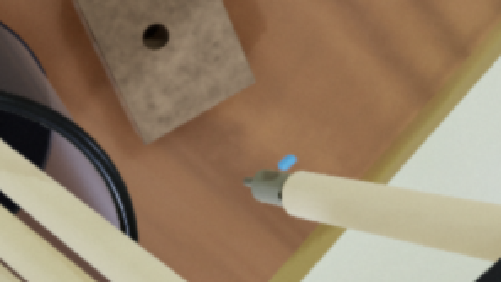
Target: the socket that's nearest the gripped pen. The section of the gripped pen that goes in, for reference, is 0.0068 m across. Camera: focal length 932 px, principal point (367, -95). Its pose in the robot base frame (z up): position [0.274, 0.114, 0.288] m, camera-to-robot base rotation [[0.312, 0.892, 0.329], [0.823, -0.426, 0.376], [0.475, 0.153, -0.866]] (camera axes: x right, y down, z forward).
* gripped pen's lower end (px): (244, 180)
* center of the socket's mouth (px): (156, 37)
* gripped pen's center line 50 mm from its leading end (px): (405, 212)
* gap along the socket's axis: 91.2 mm
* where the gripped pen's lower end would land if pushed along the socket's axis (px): (135, 57)
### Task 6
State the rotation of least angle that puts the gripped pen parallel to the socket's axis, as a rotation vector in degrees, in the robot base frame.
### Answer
[19, 7, 0]
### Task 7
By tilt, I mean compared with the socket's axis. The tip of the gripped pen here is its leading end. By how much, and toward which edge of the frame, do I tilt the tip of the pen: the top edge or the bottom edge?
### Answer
13° toward the top edge
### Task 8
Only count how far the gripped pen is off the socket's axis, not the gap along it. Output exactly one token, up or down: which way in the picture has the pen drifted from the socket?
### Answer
down
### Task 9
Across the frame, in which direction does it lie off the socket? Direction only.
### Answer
left
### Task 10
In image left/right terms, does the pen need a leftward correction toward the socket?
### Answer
No
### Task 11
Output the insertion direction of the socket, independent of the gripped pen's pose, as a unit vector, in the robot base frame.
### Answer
[0.00, 0.00, -1.00]
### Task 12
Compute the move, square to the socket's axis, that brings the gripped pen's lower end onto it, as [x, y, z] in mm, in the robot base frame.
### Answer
[-2.8, 7.9, 0.0]
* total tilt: 20°
